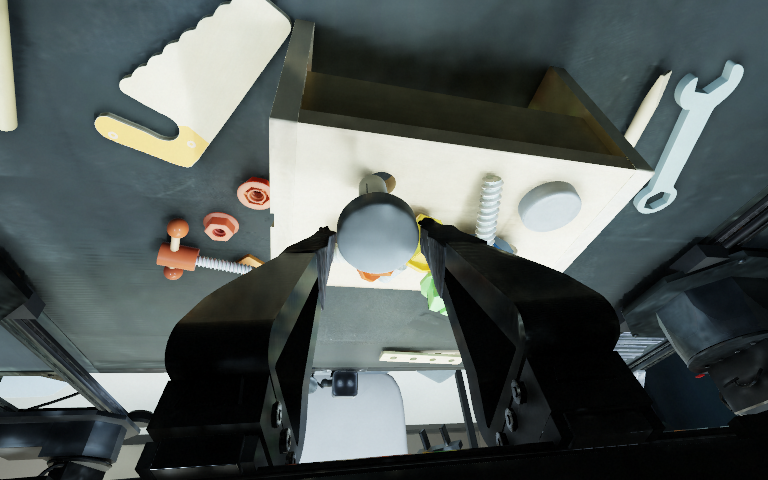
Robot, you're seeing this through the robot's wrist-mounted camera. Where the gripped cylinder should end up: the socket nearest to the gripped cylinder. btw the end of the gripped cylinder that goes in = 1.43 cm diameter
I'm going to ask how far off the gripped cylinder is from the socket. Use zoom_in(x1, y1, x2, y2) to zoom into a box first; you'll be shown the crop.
zoom_in(290, 140, 460, 310)
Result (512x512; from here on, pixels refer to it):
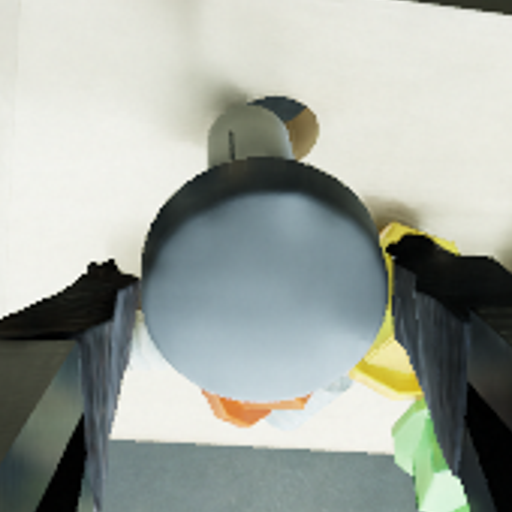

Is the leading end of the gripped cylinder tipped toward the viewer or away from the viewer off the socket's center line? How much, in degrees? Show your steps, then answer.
If it were straight, the gripped cylinder would be seen about 41° from end-on
It's seen about 22° from end-on
Its back end leans 41 - 22 = 19° toward the viewer, so its leading end points away from the viewer
Answer: 19° away

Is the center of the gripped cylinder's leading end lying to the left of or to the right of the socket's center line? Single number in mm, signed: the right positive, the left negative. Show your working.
Leading end at [247, 143], socket at [273, 133]
Gap along the axis ≈ 4.1 mm
Pushed straight in, it lands at [246, 127]
Its miss has a component of 26.1 px to the left
Scale that way ≈ 5.76 px/mm
Offset = 26.1 / 5.76 = 4.5 mm
Answer: -4.5
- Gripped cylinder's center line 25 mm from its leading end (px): [255, 205]
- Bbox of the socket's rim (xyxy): [226, 96, 319, 168]
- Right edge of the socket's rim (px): [319, 128]
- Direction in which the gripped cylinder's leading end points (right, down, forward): [-0.07, -0.50, 0.87]
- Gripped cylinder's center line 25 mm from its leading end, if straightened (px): [257, 248]
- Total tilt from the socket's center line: 19°
